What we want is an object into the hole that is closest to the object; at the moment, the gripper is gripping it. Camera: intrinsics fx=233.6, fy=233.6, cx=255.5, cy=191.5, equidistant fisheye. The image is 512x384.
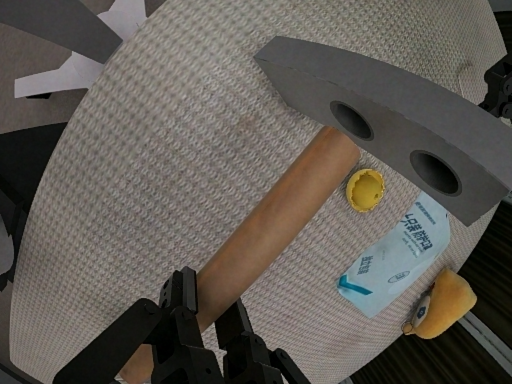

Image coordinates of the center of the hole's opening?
(351, 121)

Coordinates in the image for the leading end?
(341, 142)

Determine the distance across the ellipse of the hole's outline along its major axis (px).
49 px

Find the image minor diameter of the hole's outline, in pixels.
18 px

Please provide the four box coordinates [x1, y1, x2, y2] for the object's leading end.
[322, 125, 361, 158]

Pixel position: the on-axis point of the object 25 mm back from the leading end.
(314, 175)

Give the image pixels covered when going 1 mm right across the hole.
1.7

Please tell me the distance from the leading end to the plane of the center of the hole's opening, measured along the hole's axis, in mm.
14.9 mm

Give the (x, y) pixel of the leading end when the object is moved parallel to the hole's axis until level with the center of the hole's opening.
(356, 124)

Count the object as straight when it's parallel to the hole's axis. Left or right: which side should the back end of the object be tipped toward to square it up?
Left

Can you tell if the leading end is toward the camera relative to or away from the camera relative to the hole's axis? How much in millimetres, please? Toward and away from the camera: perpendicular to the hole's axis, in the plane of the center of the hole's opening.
Toward, 1.8 mm

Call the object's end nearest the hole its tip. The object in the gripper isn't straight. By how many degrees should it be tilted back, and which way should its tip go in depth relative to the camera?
2°, tip toward the camera

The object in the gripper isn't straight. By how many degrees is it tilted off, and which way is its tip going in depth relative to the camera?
2°, tip away from the camera

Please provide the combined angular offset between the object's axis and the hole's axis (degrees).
3°
